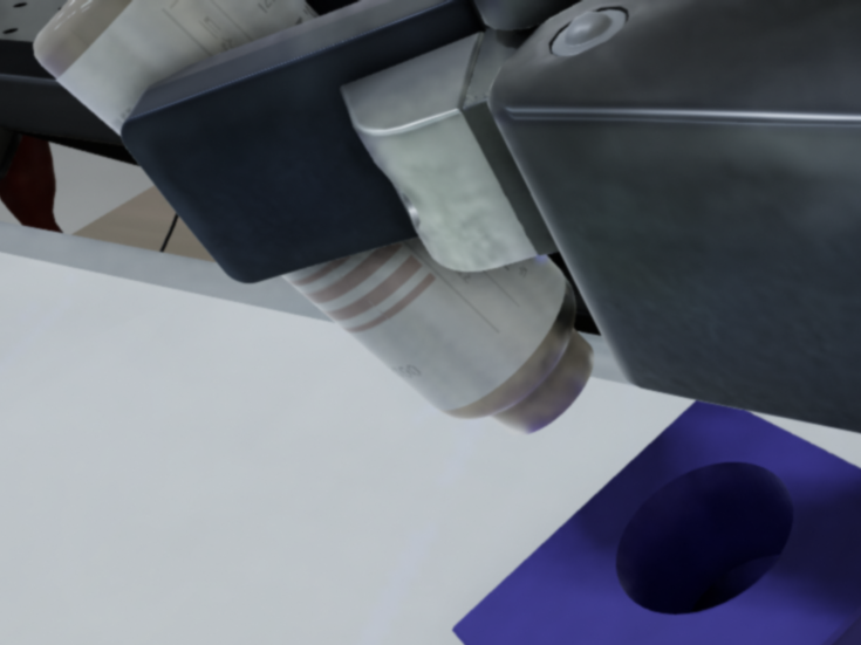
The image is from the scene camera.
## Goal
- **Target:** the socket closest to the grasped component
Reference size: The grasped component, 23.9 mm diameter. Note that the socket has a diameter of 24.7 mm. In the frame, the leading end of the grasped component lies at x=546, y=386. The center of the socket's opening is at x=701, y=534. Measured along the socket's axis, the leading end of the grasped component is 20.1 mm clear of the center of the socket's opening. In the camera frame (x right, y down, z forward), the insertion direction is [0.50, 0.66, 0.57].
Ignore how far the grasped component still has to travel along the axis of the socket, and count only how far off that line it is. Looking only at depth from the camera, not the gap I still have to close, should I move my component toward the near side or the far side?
Toward the near side.
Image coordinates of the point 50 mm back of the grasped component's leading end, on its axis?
x=256, y=109
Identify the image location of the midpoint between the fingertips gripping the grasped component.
x=229, y=121
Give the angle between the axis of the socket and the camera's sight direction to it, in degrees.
47°
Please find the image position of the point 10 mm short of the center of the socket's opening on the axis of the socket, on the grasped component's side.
x=668, y=484
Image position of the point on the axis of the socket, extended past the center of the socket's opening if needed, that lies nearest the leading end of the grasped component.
x=631, y=430
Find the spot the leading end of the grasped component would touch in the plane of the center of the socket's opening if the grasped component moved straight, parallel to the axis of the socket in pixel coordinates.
x=616, y=484
